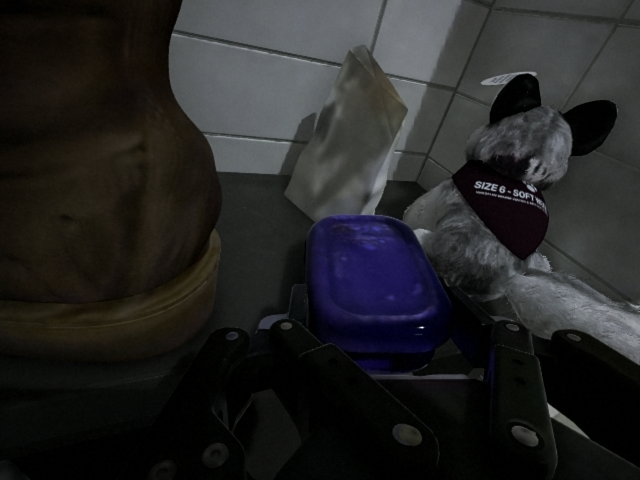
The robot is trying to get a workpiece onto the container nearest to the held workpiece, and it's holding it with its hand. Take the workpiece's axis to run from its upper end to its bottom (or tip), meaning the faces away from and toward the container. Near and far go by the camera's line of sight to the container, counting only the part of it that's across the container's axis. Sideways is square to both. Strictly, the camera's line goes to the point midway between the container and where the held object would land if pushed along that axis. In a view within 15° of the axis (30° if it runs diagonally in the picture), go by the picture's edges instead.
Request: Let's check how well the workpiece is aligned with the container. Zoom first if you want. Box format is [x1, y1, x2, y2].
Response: [260, 140, 550, 430]
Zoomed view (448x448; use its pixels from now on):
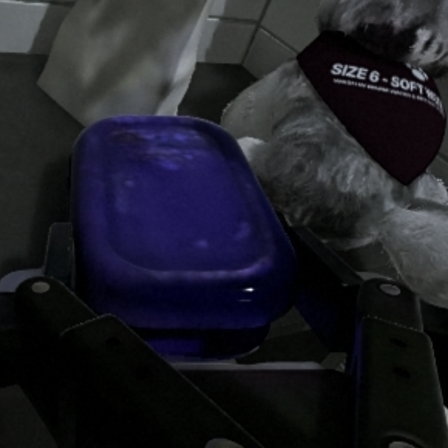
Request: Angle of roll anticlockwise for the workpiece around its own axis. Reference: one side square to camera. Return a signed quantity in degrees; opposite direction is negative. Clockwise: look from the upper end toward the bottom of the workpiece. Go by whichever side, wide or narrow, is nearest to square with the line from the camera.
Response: 13
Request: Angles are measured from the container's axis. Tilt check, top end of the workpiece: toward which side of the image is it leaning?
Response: Left
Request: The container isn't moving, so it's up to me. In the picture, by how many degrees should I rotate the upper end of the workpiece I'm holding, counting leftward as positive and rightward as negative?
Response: -12°
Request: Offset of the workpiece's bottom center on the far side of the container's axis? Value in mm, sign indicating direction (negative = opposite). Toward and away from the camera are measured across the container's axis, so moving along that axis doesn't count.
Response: -5
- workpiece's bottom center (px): (167, 204)
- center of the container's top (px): (158, 224)
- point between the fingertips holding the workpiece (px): (172, 239)
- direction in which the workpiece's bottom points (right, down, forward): [-0.02, 0.84, 0.54]
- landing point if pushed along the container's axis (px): (155, 231)
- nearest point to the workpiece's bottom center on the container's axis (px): (169, 196)
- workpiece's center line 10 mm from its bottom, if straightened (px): (175, 183)
